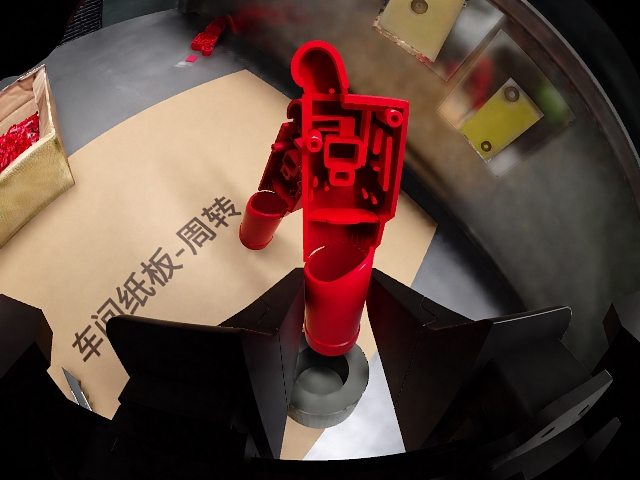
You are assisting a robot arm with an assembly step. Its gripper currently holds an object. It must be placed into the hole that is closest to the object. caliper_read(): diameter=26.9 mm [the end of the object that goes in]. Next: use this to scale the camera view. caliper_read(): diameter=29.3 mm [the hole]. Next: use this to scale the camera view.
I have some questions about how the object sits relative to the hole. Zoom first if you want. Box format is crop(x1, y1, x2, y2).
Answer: crop(150, 130, 480, 460)
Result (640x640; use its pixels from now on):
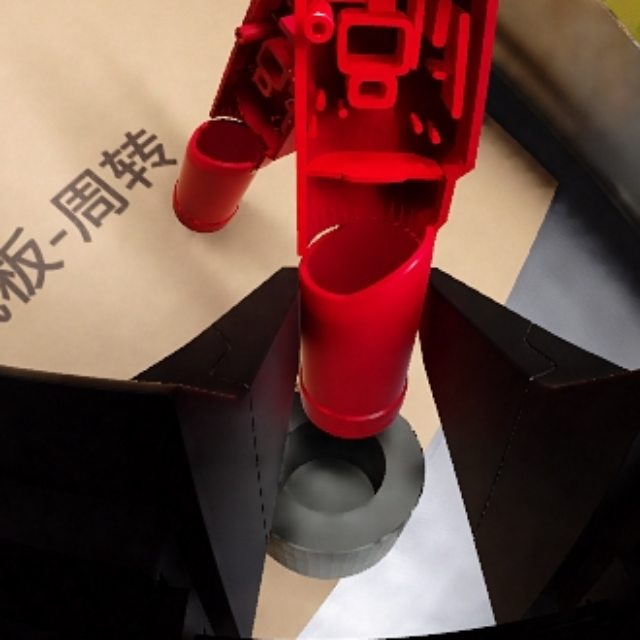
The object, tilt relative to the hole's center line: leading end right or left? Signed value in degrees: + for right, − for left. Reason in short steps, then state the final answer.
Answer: Leading end at [351, 397]
50 mm back along its center line: [365, 246]
If it were straight, that would be at [367, 259]
The difference has a component of 2.8 px left
At about 5.27 px/mm, that's 2.8 / 5.27 = 0.5 mm
Its tail end leans asin(0.5 / 50) = 1° that way, so its leading end points right
So: 1
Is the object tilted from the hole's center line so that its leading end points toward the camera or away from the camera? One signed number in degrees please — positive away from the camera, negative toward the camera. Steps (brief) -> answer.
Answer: Leading end at [351, 397]
50 mm back along its center line: [365, 246]
If it were straight, that would be at [367, 259]
The difference has a component of 13.1 px away from the camera
At about 3.58 px/mm, that's 13.1 / 3.58 = 3.7 mm
Its tail end leans asin(3.7 / 50) = 4° that way, so its leading end points toward the camera
So: -4
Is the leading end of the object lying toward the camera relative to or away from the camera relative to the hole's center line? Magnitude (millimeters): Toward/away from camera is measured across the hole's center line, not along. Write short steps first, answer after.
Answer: Leading end at [351, 397], hole at [331, 463]
Gap along the axis ≈ 14.3 mm
Pushed straight in, it lands at [348, 422]
Its miss has a component of 42.4 px away from the camera
Scale that way ≈ 3.18 px/mm
Offset = 42.4 / 3.18 = 13.3 mm
So: 13.3 mm away
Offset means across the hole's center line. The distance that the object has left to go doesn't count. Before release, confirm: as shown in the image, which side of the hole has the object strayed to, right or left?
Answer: Right
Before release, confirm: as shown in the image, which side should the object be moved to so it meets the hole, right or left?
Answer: Left
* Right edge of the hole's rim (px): [386, 467]
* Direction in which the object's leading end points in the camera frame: [-0.02, 0.83, 0.56]
